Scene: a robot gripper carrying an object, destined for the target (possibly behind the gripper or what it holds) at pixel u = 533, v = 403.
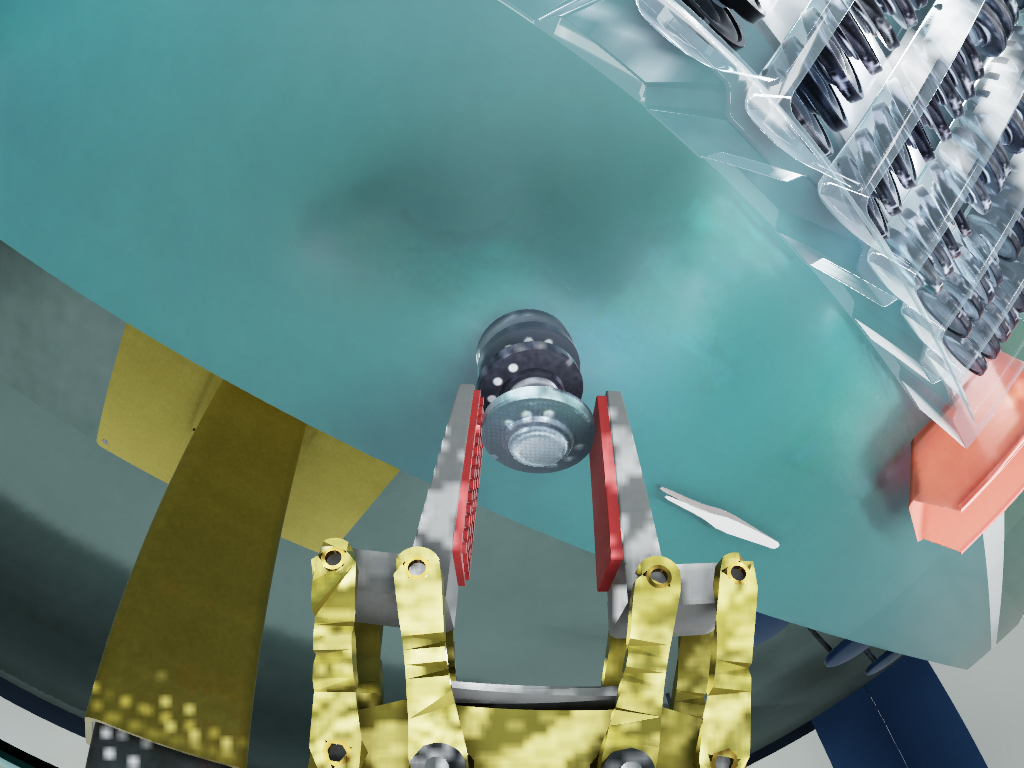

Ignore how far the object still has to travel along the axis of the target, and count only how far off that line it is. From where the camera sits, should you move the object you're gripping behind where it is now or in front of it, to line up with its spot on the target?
In front
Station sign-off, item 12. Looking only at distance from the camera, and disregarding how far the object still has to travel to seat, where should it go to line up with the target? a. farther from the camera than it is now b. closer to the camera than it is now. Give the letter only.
b
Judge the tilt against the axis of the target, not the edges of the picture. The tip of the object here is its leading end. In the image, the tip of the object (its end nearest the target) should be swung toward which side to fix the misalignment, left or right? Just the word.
left
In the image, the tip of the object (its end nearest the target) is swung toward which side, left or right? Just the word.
right
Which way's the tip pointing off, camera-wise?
Toward the camera.
